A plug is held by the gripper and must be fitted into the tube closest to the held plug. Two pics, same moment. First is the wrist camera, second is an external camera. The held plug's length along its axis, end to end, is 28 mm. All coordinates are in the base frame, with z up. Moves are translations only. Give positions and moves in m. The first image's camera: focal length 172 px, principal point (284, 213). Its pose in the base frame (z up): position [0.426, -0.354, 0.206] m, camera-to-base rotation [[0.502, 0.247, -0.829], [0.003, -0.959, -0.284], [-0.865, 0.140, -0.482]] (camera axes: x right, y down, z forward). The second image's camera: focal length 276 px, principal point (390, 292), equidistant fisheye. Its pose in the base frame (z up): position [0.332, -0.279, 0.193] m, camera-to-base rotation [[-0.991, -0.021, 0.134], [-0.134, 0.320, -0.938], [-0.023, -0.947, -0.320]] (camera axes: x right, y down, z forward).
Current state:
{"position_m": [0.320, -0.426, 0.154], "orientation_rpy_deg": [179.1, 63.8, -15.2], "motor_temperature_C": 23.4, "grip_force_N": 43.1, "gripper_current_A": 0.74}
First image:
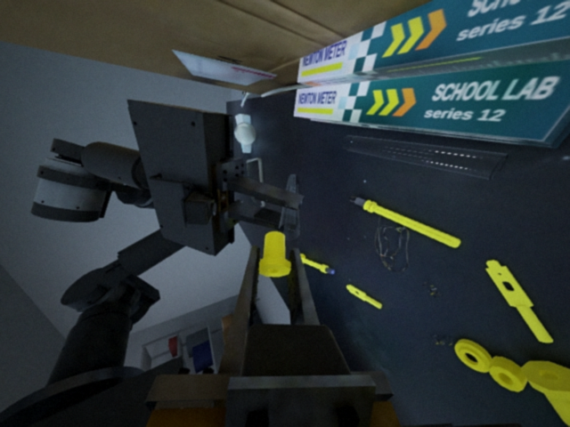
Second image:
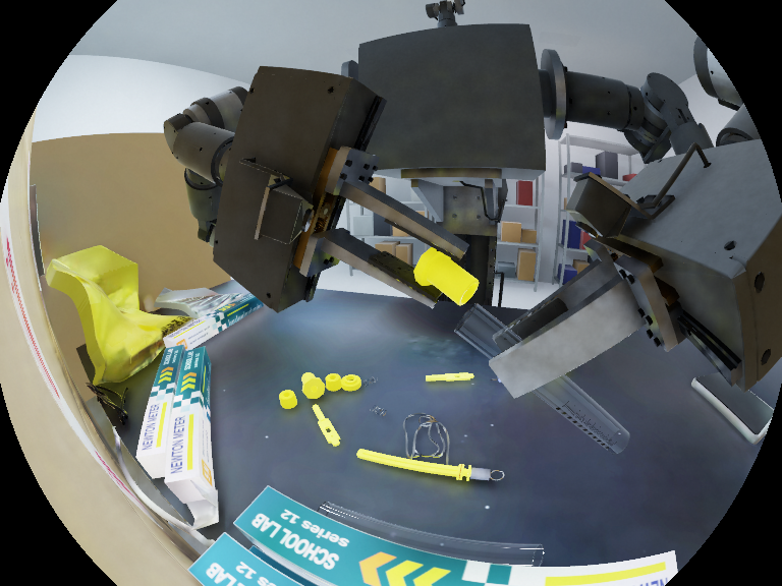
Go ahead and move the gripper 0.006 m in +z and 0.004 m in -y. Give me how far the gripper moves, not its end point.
[0.000, -0.004, 0.006]
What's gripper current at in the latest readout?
0.74 A
